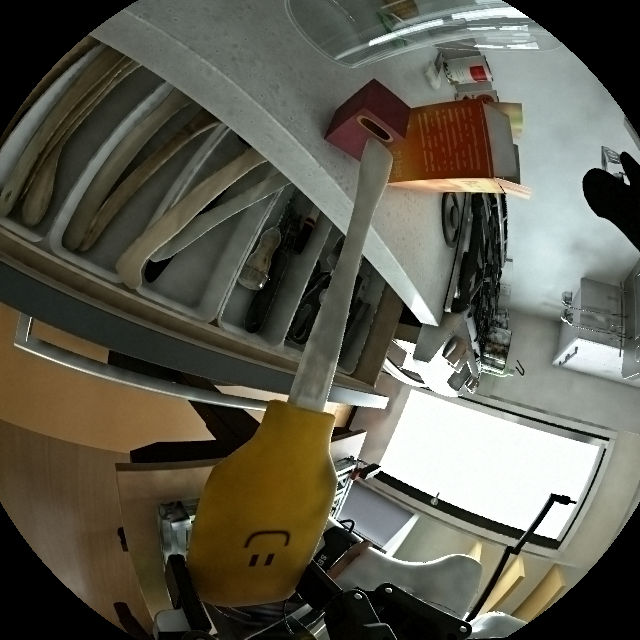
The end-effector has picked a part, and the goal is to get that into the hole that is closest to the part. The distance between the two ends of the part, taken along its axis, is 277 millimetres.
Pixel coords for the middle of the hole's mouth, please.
(375, 129)
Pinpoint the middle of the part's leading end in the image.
(381, 146)
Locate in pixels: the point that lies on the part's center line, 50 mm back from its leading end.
(368, 194)
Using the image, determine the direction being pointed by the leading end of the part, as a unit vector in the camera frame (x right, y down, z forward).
[0.28, -0.92, 0.26]
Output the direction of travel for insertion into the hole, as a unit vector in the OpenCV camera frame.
[0.28, -0.96, 0.02]
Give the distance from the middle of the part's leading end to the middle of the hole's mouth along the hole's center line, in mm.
9 mm
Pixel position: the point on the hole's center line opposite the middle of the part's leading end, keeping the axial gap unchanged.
(373, 137)
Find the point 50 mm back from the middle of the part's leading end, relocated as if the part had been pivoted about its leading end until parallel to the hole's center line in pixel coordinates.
(365, 206)
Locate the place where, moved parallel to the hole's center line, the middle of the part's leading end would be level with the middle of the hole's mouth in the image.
(383, 138)
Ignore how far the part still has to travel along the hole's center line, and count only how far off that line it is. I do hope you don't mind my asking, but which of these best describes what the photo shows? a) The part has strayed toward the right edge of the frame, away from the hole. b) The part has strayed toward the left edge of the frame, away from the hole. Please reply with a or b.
a
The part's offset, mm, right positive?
7 mm
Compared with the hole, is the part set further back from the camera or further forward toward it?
Further back
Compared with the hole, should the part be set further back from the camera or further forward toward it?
Further forward
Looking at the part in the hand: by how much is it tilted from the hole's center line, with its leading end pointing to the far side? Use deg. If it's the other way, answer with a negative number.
14
